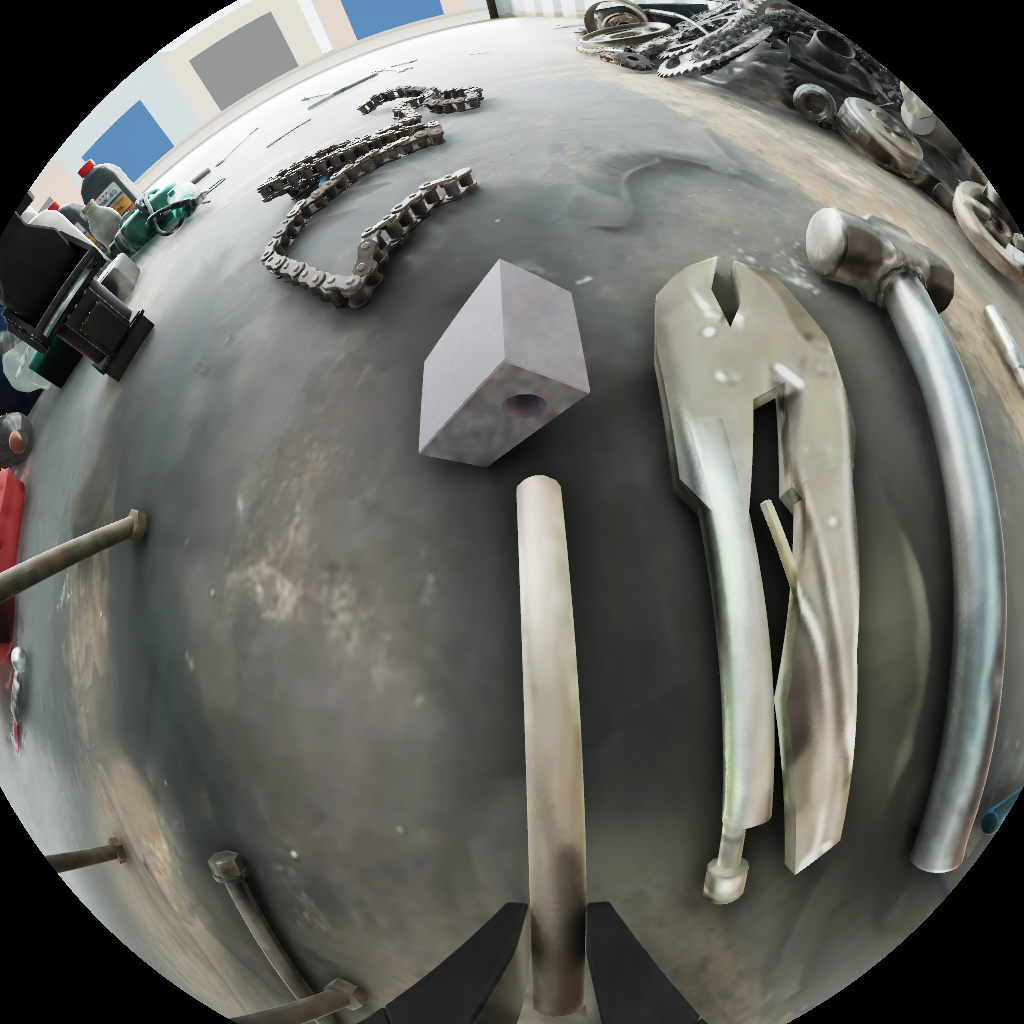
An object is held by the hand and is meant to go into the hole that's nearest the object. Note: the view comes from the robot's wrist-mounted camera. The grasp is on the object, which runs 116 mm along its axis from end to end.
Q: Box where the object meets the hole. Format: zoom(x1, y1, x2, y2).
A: zoom(360, 370, 730, 740)
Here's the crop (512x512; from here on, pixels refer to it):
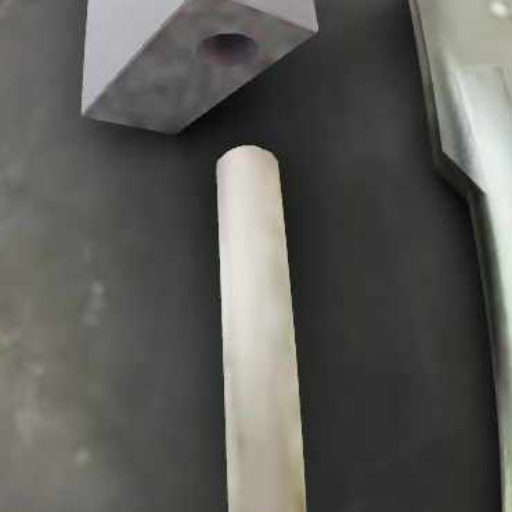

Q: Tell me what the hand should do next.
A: Swing the object's rear end 13° away from the viewer, pivoting on its leading end. Move the object 0.18 cm to the left and 0.25 cm toward the viewer. Then slide it straight in.

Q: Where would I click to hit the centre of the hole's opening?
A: (227,51)

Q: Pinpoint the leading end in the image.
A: (246,159)

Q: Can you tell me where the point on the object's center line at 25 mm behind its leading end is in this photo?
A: (256,304)

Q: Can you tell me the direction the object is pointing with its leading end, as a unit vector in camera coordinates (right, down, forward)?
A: [-0.03, -0.86, 0.51]

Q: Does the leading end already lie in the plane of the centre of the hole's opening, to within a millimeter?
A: No

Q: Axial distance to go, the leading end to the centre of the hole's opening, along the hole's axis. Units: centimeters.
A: 1.95 cm

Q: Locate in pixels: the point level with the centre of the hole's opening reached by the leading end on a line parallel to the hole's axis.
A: (238,57)

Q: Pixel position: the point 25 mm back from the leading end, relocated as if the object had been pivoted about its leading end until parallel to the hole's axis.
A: (257,312)
